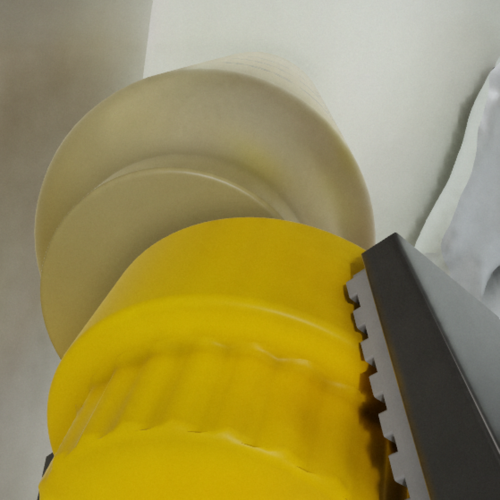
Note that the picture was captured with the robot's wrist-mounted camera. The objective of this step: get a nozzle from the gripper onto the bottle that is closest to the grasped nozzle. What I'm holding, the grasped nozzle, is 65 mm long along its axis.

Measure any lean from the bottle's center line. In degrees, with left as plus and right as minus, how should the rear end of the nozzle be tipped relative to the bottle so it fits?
-6.1°

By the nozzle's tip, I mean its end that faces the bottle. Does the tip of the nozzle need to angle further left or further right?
Further left

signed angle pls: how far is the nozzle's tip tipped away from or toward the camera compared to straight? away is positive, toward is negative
-13.1°

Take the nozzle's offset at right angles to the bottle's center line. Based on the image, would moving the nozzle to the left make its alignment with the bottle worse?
No
